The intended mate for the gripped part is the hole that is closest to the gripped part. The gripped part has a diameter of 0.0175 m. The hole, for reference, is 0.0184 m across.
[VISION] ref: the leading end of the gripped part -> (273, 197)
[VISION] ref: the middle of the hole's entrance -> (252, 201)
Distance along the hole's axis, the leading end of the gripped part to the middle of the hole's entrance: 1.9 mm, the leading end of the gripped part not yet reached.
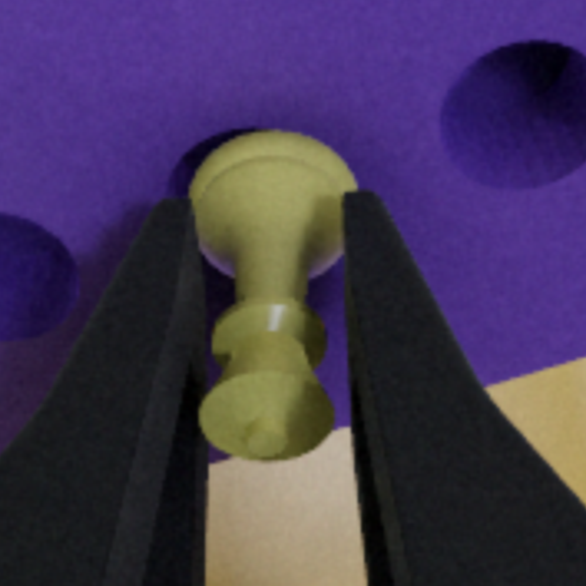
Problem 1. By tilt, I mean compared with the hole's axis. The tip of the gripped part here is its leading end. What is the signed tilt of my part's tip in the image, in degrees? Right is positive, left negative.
3°
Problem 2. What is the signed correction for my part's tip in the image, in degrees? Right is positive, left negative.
-3°
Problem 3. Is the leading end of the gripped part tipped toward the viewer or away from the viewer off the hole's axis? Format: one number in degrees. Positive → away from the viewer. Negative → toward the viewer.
0
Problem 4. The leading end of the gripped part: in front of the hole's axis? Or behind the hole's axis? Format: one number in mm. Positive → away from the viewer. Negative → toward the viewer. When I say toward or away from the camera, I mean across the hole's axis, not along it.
-1.6
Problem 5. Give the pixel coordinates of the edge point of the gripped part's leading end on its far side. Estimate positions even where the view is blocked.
(279, 263)
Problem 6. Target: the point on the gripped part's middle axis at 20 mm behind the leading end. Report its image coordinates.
(274, 329)
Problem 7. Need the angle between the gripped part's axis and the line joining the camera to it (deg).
37
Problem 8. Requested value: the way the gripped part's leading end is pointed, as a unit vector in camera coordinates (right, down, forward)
[-0.05, -0.59, 0.81]
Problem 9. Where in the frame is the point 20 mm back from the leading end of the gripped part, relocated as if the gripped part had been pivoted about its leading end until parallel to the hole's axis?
(287, 327)
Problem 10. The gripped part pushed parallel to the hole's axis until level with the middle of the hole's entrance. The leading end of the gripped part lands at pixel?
(272, 187)
